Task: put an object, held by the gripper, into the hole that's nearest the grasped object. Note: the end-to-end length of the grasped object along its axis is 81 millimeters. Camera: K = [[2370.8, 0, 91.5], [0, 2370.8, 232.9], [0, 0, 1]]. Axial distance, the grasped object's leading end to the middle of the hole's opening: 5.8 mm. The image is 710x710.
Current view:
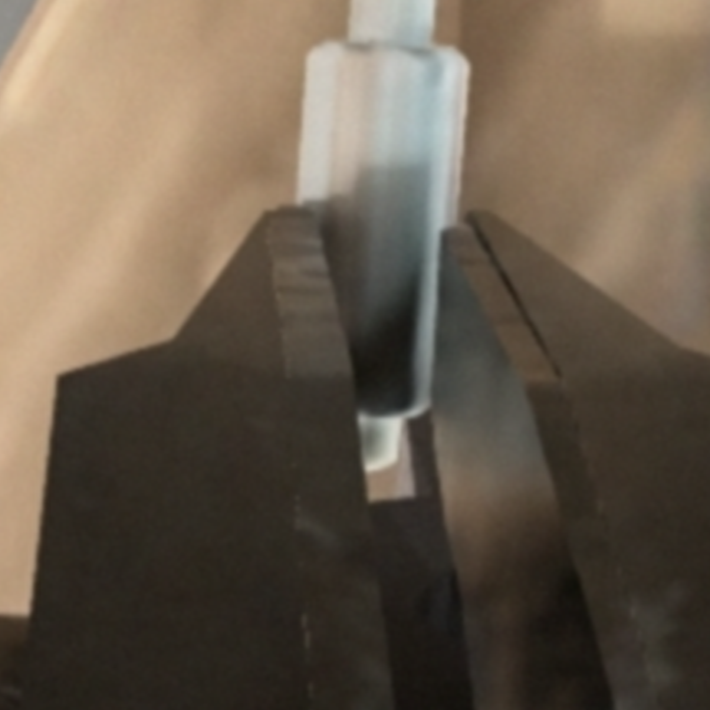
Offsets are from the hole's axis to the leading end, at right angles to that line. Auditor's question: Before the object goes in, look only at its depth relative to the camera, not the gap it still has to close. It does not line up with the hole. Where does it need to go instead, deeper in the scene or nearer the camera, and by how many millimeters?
Nearer the camera, 3.7 mm
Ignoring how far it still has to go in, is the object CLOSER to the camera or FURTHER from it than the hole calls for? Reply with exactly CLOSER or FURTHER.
FURTHER
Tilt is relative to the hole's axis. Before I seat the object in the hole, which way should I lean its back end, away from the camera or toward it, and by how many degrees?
Toward the camera, by 9 degrees.
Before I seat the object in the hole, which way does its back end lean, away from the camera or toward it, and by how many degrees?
Away from the camera, by 9 degrees.
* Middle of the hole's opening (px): [517, 611]
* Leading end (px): [356, 465]
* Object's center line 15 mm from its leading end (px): [377, 199]
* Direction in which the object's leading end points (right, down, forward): [-0.06, 0.99, 0.15]
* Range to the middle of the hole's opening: 13.3 cm
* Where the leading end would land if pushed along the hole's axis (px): [347, 559]
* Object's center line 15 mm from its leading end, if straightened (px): [382, 208]
